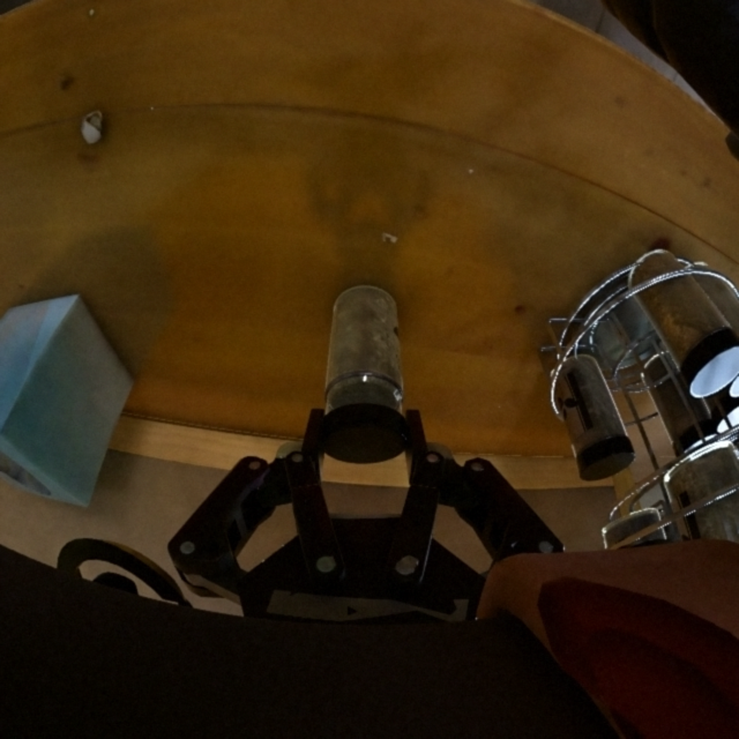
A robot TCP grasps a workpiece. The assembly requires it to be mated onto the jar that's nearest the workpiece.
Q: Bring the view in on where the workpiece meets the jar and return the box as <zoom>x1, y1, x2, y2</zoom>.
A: <zoom>300, 350, 430, 480</zoom>
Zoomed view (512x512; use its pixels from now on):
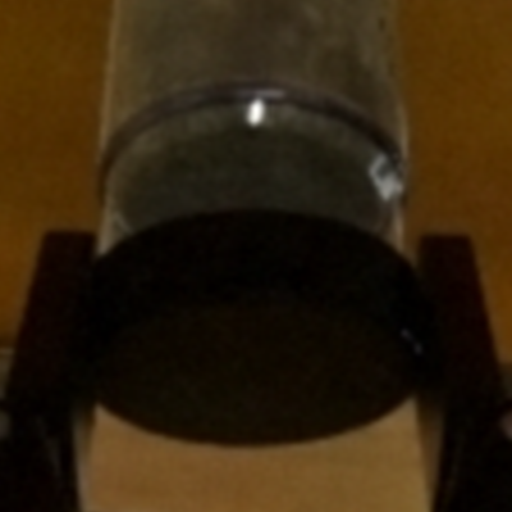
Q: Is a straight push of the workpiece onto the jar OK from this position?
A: Not yet. Tilt the workpiece's back end 4 degrees towards the camera, pivoting on its leading end. Move the workpiece 2 mm towards the camera. Then push it straight on.
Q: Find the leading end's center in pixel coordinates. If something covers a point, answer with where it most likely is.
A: x=251, y=298
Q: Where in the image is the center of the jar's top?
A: x=251, y=260
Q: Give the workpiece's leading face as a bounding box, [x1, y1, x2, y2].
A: [82, 207, 418, 372]
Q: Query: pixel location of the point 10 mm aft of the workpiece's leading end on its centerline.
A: x=252, y=364
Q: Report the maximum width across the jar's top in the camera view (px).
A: 303
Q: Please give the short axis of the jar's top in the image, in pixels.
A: 169
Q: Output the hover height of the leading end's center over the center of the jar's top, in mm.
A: 4
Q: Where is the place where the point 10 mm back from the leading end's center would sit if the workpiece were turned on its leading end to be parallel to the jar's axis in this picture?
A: x=250, y=362
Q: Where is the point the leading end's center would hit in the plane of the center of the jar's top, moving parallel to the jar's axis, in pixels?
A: x=251, y=270
